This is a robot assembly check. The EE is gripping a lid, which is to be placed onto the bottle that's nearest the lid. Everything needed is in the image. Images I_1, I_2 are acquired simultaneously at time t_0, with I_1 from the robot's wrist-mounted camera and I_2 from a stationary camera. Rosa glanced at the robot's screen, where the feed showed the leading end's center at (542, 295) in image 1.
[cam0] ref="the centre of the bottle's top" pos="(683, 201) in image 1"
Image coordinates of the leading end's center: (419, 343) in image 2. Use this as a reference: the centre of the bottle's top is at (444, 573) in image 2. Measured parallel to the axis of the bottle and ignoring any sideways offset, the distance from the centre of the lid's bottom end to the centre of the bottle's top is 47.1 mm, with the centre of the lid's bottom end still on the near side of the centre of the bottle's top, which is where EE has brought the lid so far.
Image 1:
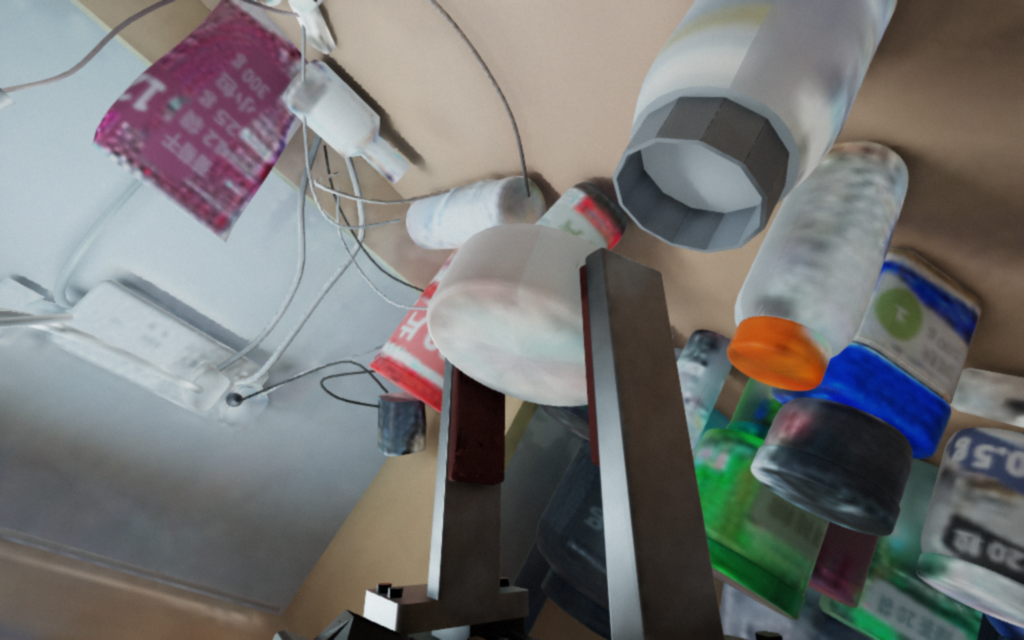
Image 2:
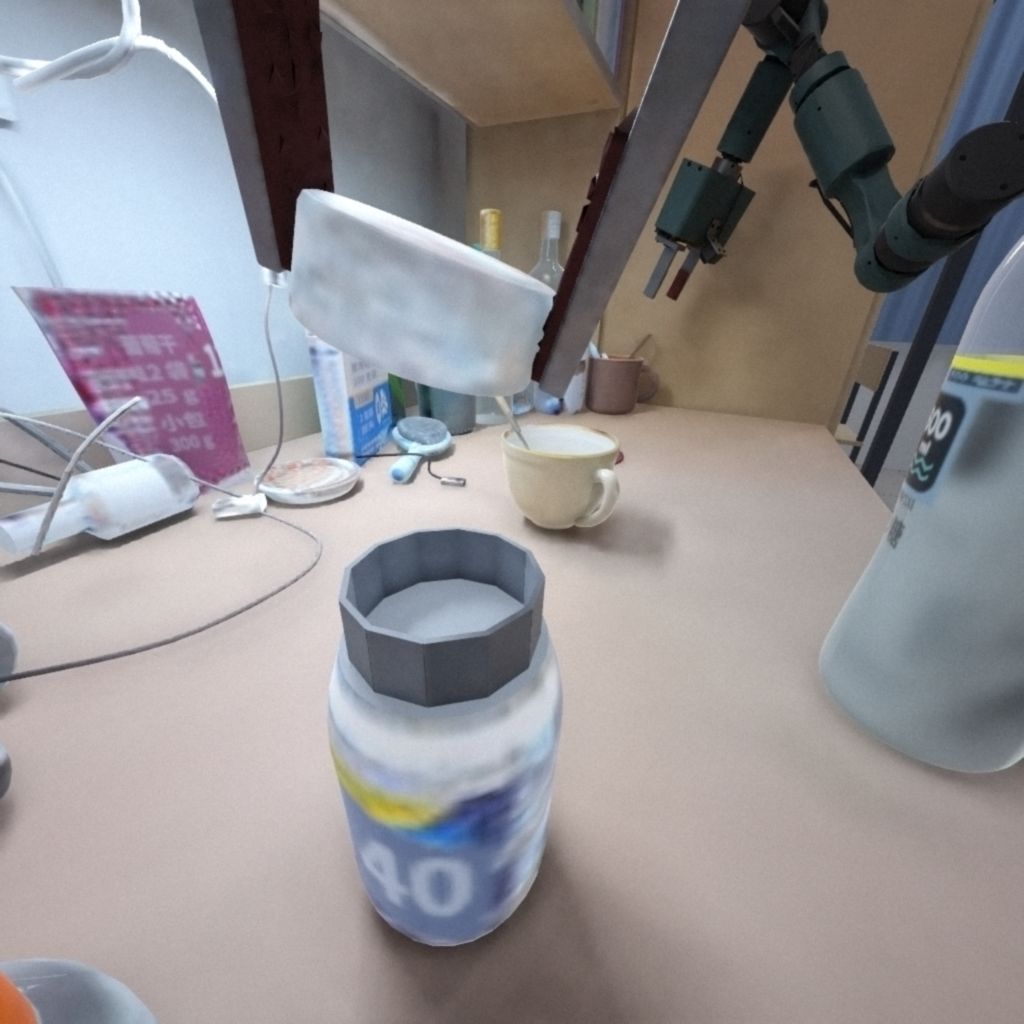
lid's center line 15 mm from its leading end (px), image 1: (526, 339)
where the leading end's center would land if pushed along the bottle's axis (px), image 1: (620, 172)
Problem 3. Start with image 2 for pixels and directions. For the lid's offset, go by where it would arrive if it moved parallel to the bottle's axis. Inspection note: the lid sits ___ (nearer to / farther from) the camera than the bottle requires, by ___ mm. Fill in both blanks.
Farther from, 20.4 mm
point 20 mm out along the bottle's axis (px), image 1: (654, 253)
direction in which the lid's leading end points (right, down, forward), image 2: [-0.36, 0.78, 0.51]
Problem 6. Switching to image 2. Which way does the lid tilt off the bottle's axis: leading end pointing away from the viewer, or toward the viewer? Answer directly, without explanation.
away
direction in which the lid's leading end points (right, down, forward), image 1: [0.30, -0.77, 0.56]
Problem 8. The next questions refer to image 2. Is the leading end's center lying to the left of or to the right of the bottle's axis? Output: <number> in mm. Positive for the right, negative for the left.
-3.1
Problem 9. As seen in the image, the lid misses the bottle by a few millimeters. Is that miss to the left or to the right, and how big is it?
To the left, 3.1 mm
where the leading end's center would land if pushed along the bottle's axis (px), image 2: (429, 531)
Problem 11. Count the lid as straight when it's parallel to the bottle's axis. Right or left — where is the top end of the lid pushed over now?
It is pushed over to the right.
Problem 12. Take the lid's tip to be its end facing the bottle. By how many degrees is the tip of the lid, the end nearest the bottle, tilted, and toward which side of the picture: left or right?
17.2° to the left
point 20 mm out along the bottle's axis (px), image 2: (441, 491)
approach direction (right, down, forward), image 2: [-0.03, 0.90, 0.43]
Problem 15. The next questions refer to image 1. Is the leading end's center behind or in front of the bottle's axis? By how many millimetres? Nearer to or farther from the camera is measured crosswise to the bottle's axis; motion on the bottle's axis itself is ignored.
behind, 1.8 mm
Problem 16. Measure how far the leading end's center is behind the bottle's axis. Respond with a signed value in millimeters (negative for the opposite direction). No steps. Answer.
1.8
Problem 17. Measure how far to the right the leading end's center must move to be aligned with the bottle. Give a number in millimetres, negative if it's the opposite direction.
20.5
